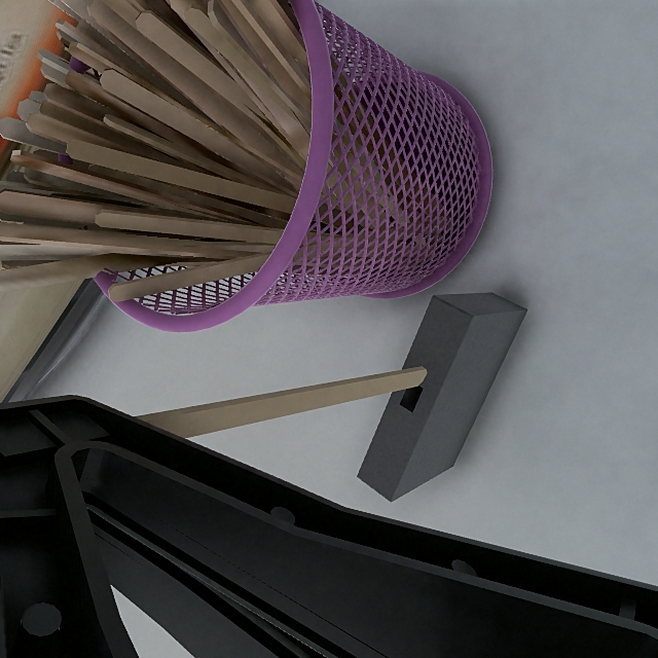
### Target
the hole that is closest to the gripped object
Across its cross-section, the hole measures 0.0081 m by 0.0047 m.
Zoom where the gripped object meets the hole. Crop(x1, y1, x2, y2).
crop(340, 240, 590, 490)
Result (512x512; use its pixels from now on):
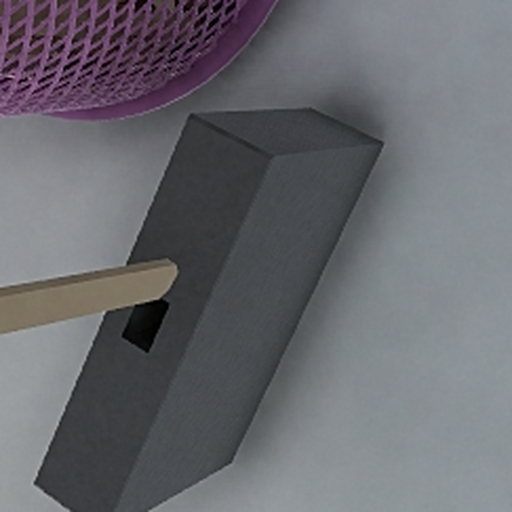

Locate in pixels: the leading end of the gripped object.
(169,277)

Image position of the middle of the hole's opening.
(145,320)

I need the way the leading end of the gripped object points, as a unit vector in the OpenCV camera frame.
[0.60, -0.04, 0.80]

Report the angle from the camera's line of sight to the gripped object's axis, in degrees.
29°

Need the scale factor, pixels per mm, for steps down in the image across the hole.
7.3

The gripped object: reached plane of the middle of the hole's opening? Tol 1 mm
no

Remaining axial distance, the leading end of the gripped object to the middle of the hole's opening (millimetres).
24 mm

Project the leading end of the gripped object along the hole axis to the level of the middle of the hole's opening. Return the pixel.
(256,254)

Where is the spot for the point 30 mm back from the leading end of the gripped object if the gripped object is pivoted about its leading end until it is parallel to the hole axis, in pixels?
(22,317)

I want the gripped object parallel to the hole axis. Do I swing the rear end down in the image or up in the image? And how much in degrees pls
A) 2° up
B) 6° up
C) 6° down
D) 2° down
D

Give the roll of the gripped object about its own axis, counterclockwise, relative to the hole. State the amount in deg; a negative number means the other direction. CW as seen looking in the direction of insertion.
-4

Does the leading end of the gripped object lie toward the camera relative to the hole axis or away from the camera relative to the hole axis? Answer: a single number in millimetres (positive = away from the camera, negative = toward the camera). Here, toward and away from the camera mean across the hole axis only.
-19

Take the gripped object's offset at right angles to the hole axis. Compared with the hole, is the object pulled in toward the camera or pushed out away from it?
Pulled in

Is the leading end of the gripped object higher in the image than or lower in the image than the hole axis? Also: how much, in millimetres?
higher, 4 mm
